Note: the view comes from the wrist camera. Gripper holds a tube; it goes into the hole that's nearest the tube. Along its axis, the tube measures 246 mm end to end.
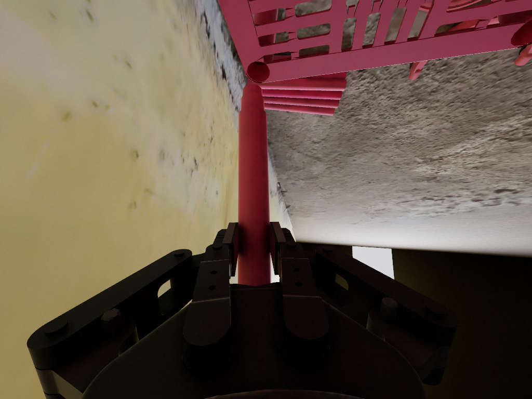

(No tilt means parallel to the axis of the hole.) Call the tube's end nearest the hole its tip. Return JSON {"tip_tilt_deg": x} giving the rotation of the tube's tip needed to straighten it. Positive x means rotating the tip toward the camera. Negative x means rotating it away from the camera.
{"tip_tilt_deg": -3.8}
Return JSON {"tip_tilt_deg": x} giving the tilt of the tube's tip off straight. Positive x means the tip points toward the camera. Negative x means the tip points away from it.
{"tip_tilt_deg": 3.8}
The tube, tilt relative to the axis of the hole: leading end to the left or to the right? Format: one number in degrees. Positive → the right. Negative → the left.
-7.0
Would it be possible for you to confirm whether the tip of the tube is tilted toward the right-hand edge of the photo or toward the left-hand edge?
It is tilted toward the left-hand edge.
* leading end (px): (252, 91)
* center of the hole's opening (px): (258, 71)
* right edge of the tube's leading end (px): (262, 92)
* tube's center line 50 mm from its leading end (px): (253, 142)
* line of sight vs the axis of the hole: 41.4°
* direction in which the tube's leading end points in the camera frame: [-0.02, -0.98, 0.22]
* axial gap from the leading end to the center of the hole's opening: 23.4 mm
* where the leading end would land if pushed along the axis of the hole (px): (255, 71)
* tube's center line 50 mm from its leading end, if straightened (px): (246, 139)
